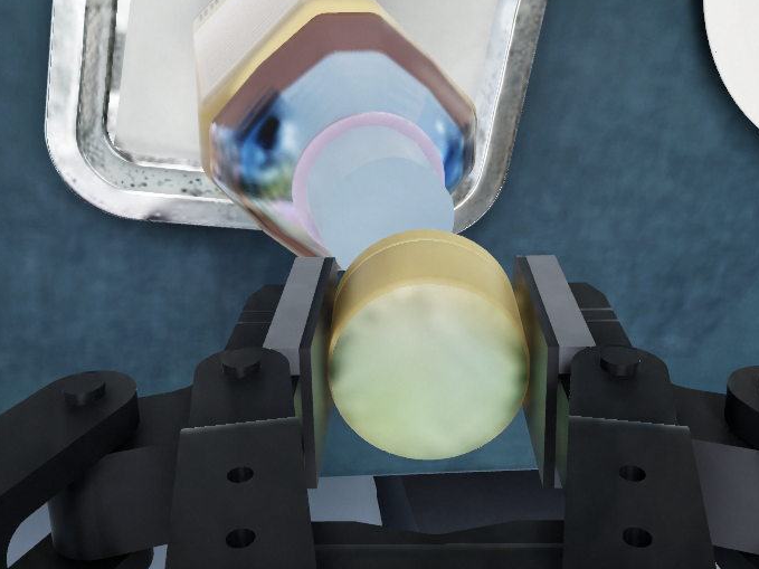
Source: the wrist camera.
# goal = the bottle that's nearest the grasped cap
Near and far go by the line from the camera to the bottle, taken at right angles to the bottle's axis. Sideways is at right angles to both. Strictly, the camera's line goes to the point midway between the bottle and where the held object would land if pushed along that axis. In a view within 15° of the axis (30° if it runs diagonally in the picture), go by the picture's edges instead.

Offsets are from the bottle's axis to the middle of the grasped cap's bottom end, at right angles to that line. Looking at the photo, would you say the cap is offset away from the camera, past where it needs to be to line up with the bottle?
Yes

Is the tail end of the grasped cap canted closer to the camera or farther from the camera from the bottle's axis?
Closer

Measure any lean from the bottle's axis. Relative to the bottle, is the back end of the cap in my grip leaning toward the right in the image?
No

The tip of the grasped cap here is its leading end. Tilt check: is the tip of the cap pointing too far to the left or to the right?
right

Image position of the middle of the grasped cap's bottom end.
x=424, y=313

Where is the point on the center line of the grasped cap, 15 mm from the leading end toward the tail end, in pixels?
x=426, y=355

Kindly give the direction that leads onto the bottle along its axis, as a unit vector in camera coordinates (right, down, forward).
[-0.22, -0.31, 0.93]

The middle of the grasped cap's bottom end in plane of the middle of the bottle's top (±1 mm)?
No

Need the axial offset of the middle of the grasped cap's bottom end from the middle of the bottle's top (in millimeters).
25

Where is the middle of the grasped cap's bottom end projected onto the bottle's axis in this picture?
x=418, y=275

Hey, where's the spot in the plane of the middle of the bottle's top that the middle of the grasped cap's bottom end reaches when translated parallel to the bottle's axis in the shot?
x=395, y=256
